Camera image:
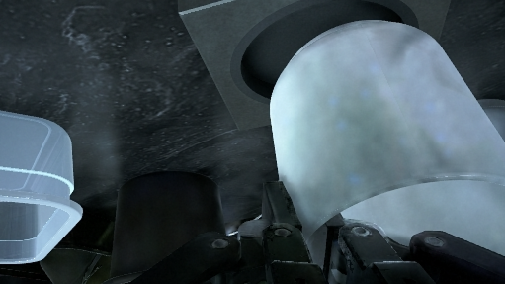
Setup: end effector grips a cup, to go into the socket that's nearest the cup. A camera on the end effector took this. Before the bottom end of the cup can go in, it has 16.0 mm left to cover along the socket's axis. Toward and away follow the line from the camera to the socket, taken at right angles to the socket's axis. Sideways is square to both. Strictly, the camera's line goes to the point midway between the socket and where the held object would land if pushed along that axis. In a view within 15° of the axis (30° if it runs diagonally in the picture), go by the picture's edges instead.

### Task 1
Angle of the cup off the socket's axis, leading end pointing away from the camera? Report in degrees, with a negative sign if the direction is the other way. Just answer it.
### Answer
+19
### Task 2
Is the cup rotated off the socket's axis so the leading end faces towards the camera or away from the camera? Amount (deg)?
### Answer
away, 19°
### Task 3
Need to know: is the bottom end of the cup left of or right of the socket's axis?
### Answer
right
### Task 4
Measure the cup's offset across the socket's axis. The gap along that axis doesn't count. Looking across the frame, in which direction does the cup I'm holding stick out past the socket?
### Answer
To the right.
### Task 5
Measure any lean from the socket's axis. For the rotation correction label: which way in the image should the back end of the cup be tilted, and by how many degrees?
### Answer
Left, 4°
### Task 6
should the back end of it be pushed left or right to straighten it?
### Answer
left
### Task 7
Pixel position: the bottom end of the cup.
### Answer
[350, 85]
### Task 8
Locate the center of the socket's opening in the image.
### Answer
[320, 59]
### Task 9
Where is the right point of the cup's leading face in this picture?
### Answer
[427, 61]
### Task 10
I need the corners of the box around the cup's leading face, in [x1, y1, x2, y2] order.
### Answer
[277, 17, 427, 137]
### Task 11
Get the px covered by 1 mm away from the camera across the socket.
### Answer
1.2
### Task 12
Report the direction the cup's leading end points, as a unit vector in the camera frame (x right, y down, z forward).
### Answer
[-0.01, -0.76, 0.66]
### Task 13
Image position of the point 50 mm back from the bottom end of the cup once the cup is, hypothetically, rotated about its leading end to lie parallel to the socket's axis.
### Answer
[373, 186]
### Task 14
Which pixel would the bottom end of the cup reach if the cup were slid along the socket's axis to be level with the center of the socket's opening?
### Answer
[344, 56]
